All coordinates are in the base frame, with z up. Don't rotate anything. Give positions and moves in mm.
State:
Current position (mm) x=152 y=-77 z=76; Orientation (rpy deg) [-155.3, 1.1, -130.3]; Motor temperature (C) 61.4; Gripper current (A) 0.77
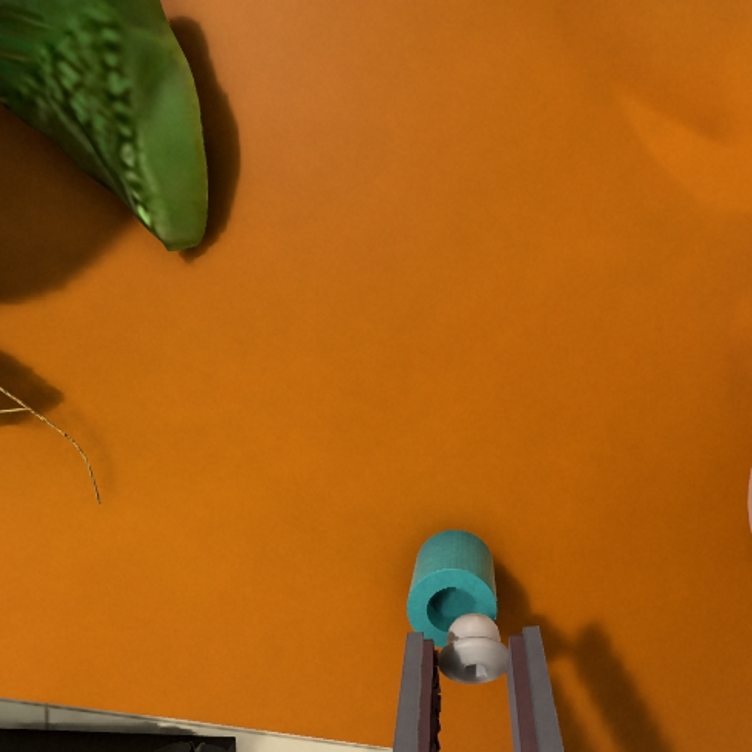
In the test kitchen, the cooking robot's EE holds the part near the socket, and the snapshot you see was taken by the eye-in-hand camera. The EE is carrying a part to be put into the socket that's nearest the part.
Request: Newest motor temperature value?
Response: 61.4 C
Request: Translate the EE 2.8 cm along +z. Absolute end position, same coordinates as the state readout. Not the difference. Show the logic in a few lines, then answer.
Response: Now at x=152 y=-77 z=76
Move by x=0 y=0 z=28
x: 152 + 0 = 152
y: -77 + 0 = -77
z: 76 + 28 = 104
So: x=152 y=-77 z=104
